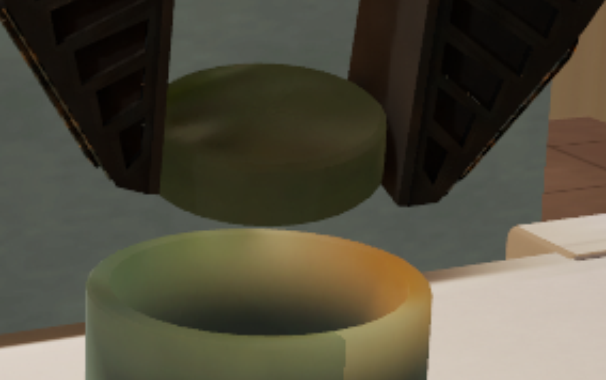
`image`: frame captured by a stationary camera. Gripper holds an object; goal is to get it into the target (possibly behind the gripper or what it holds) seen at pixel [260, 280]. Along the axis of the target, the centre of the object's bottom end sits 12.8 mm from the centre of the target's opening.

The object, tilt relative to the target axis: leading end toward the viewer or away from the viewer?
Away
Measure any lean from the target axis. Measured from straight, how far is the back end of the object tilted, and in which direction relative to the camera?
12°, toward the camera
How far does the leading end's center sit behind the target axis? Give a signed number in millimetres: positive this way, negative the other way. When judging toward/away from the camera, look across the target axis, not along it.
0
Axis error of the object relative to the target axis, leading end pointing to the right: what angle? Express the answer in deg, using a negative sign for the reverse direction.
0
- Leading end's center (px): x=263, y=168
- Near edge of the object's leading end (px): x=262, y=228
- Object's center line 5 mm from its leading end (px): x=264, y=127
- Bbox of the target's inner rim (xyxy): [110, 234, 408, 336]
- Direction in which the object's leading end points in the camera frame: [-0.05, 0.90, 0.44]
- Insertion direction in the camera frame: [-0.05, 0.97, 0.24]
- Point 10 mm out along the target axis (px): x=263, y=193
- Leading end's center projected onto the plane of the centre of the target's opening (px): x=260, y=279
